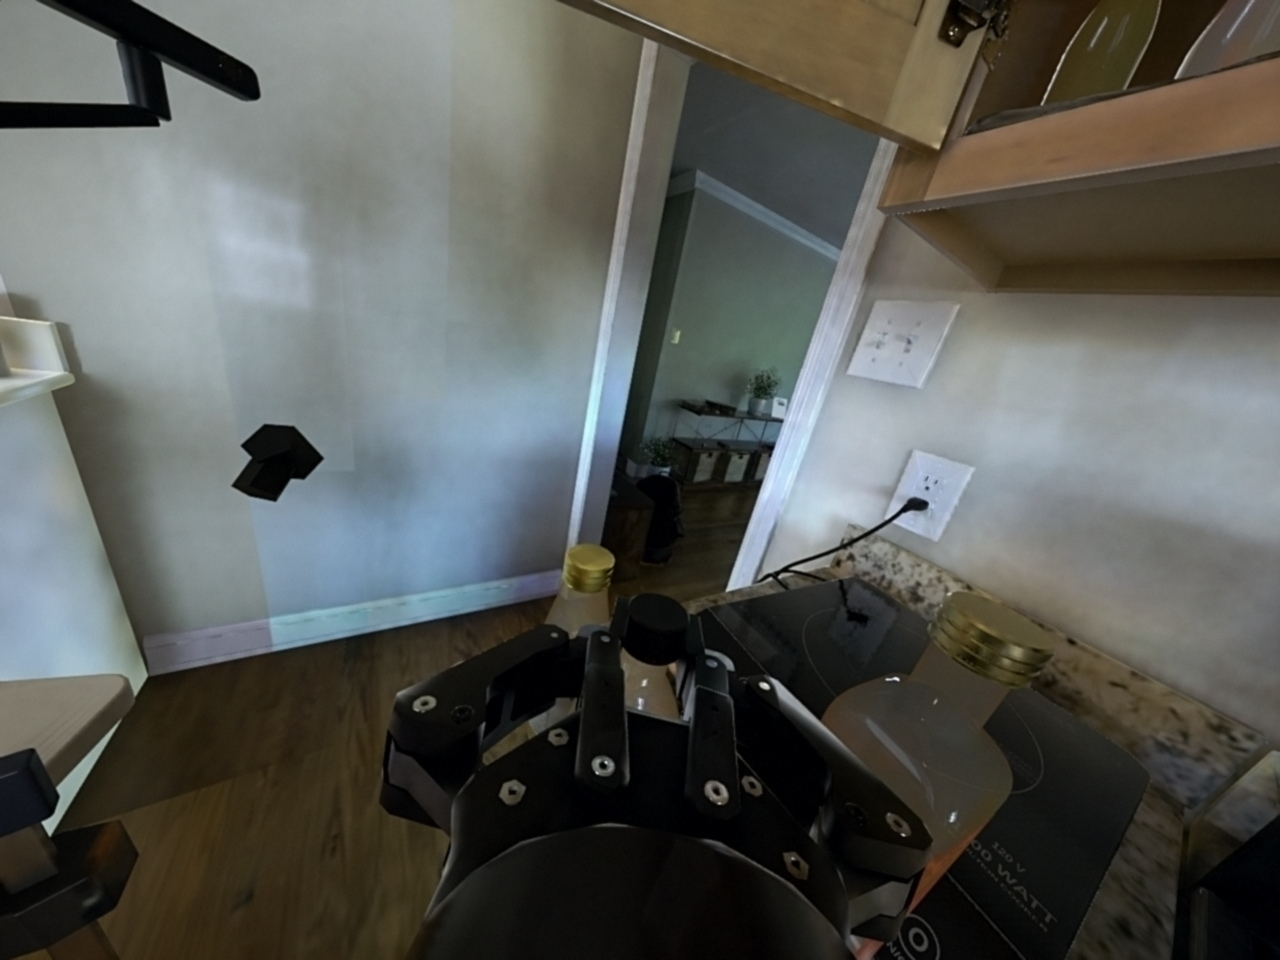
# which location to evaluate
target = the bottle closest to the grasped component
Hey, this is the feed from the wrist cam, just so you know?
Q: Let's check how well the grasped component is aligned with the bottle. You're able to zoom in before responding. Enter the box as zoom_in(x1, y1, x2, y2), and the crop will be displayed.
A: zoom_in(590, 610, 690, 710)
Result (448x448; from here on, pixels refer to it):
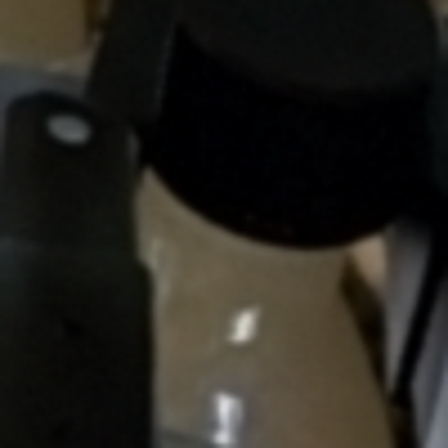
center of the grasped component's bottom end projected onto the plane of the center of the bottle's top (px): [264, 180]
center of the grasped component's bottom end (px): [273, 147]
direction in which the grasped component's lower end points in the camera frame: [-0.20, 0.95, 0.25]

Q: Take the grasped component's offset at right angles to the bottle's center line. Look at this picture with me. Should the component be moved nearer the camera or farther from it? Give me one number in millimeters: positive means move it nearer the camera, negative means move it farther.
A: -3 mm

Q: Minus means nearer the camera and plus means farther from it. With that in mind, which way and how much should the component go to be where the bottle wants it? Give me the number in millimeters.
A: +3 mm
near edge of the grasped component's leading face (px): [248, 242]
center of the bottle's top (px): [255, 152]

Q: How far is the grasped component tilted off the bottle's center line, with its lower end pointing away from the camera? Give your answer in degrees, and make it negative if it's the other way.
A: -5.4

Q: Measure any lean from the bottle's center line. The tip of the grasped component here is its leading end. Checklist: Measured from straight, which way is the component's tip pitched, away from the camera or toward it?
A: The tip is pitched 5.4° toward the camera.
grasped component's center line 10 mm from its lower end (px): [293, 67]
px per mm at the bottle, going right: 9.2
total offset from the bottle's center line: 4 mm
